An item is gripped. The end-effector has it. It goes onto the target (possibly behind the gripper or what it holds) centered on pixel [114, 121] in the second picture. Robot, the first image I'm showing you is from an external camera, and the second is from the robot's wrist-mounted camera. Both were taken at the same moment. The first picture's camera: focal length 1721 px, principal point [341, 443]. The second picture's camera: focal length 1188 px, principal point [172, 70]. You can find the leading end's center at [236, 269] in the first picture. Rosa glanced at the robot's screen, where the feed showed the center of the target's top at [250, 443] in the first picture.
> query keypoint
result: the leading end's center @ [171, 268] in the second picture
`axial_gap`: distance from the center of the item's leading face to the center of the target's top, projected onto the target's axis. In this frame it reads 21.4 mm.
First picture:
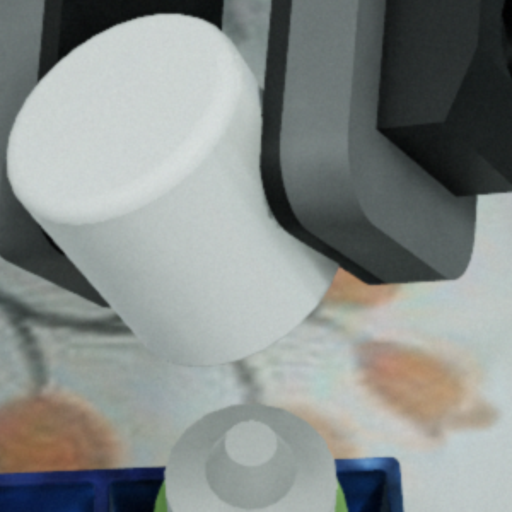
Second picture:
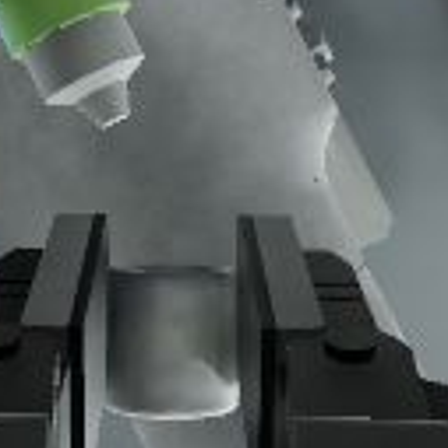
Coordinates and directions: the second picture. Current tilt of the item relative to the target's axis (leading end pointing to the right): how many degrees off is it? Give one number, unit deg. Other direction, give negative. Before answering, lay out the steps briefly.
Leading end at [171, 268]
10 mm back along its center line: [170, 343]
If it were straight, that would be at [204, 336]
The difference has a component of 34.0 px to the left
At about 7.55 px/mm, that's 34.0 / 7.55 = 4.5 mm
Its rear end leans asin(4.5 / 10) = 27° that way, so its leading end points to the right
=> 27
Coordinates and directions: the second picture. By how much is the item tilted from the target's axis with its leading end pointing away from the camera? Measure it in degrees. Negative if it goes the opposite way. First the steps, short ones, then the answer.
If it were straight, the item would be seen about 93° from end-on
It's seen about 93° from end-on
Its rear end leans 93 - 93 = 0°
=> 0
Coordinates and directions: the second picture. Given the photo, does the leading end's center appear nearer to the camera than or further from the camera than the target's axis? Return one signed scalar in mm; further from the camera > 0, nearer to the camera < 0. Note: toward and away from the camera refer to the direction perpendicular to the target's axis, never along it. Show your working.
The second picture: leading end at [171, 268], target at [114, 121]
The first picture: leading end at [236, 269], target at [250, 443]
Let g be the gap along the axis, d the offset away from the second picture's camera, and s the offset to the right in the second picture
s ≈ -1.8 mm
In the second picture it looks 21.1 mm out along the axis: 1.0 g + 0.08 d = 21.1
In the first picture it looks 13.0 mm out along the axis: 0.48 g - 0.85 d - 0.22 s = 13.0
Solving: g = 21.3 mm, d = -2.8 mm
=> -2.8
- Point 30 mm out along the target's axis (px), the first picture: [251, 236]
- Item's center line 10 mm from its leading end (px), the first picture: [173, 185]
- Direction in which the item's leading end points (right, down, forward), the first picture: [0.40, 0.52, 0.76]
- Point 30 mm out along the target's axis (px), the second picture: [211, 318]
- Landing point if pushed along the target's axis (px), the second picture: [101, 125]
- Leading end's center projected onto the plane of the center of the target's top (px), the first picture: [238, 411]
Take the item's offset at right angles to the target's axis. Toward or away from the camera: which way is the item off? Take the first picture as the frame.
Away from the camera
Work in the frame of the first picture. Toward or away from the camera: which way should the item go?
Toward the camera
